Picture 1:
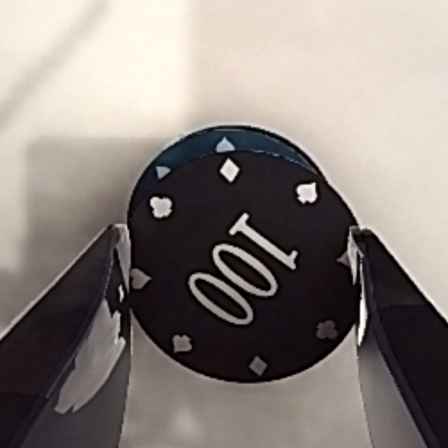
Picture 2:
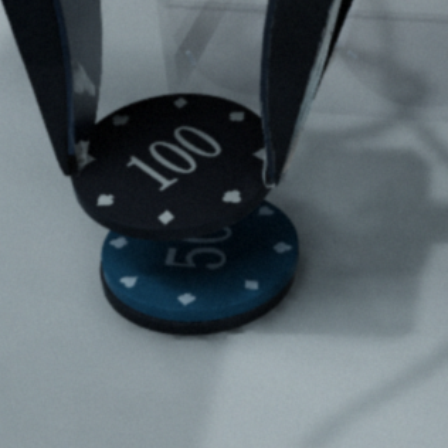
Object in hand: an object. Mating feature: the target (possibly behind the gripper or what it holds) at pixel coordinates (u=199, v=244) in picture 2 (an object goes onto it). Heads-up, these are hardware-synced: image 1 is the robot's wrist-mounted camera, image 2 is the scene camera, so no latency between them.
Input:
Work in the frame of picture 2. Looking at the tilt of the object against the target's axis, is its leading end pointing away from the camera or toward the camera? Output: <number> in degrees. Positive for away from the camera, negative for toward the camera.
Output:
7.4
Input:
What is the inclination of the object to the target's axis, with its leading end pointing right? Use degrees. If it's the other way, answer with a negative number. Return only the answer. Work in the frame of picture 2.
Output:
1.7
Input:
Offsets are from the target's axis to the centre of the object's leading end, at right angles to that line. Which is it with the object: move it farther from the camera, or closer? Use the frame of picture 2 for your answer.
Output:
Move it closer to the camera, 1.5 mm.
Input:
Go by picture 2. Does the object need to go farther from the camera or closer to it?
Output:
Closer to the camera, by 1.5 mm.
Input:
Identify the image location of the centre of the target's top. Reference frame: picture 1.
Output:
(230, 232)
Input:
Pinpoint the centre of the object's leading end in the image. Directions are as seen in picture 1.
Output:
(244, 267)
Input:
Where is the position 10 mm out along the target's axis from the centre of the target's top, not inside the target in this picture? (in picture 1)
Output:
(226, 249)
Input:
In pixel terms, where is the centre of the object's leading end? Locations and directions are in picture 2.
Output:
(175, 168)
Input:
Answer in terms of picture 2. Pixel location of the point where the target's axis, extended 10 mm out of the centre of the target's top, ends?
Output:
(195, 202)
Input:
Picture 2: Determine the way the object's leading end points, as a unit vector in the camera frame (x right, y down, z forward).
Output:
[0.07, 0.74, 0.67]
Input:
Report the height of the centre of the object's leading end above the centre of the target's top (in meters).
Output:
0.0172 m
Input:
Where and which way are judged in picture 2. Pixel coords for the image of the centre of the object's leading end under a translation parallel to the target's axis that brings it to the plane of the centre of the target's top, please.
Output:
(183, 241)
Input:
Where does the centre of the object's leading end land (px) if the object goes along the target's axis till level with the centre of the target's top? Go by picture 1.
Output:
(249, 236)
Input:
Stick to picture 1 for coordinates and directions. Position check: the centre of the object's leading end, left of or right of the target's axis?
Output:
Right
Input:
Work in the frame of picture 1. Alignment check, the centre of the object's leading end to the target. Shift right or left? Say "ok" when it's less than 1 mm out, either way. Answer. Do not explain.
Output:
Left
